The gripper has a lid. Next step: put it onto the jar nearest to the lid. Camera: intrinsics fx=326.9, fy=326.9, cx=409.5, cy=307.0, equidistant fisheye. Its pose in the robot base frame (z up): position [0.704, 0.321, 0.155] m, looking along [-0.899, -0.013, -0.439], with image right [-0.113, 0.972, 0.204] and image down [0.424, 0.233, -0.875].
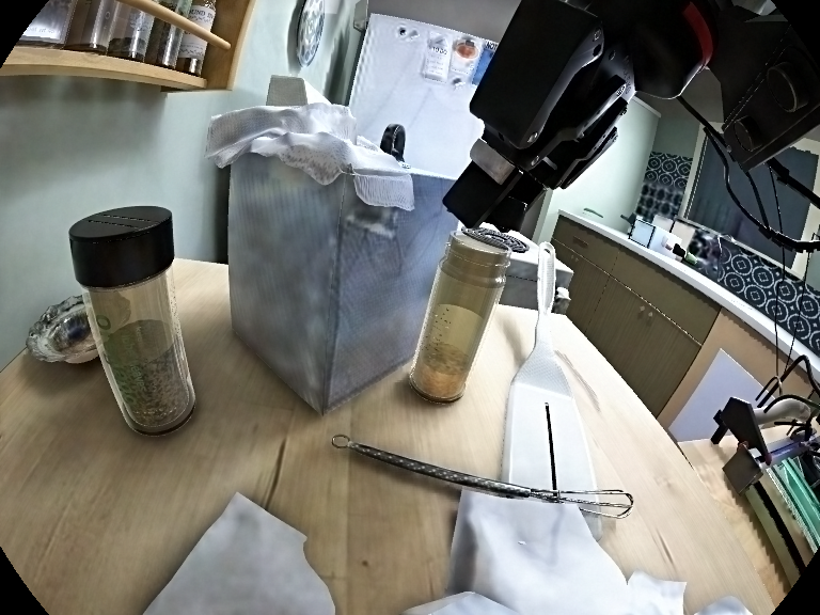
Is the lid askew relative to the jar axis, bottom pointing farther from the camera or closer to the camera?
closer
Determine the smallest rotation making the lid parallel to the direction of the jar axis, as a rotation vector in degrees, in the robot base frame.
[1, 7, 0]
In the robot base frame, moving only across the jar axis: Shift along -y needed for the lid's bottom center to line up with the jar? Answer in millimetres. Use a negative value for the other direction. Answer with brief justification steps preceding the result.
Move right ≈ 1.6 mm, along [0.15, 0.99, 0.00]
Move farther from the camera ≈ 4.3 mm, along [-0.99, 0.15, 0.00]
y: 1.6 × 0.99 + 4.3 × 0.15 = 2.2 mm
Answer: -2.2
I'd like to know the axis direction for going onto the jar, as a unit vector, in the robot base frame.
[0.00, 0.00, -1.00]
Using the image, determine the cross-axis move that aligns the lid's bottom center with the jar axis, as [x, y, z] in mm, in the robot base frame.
[-4.0, 2.3, 0.0]
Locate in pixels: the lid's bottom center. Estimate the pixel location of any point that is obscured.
(483, 221)
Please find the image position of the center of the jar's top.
(481, 240)
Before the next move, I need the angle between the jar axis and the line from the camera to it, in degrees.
78
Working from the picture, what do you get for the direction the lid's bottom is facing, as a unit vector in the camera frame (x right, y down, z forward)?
[-0.23, 0.92, 0.33]
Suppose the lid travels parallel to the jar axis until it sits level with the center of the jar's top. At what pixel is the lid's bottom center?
(478, 241)
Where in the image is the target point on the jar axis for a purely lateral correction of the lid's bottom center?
(486, 221)
